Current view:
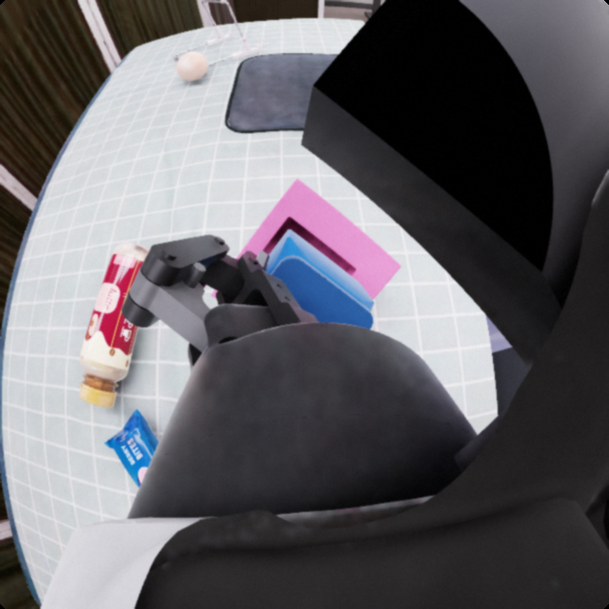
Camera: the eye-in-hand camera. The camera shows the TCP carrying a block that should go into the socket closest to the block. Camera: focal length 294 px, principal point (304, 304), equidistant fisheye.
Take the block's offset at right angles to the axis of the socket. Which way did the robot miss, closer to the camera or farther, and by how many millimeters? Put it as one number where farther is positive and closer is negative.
+4 mm

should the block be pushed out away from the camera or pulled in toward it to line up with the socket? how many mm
pulled in toward the camera, 4 mm
